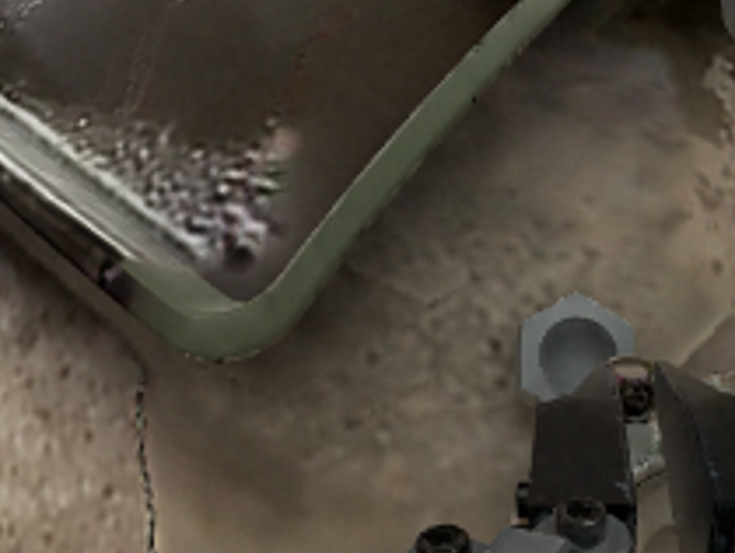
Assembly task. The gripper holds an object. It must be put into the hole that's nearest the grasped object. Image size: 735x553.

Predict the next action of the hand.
Swing the object's back end 2° to the right and 24° toward the top of the picture, pivoting on its leading end. Shift the object 6.6 mm to the left and 10.6 mm toward the top of the picture. Then guide it straight in.
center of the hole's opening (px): (578, 355)
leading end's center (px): (626, 388)
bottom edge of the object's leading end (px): (624, 422)
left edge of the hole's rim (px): (538, 354)
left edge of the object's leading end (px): (590, 387)
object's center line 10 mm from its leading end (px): (634, 403)
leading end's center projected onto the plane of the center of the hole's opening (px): (606, 400)
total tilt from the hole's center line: 24°
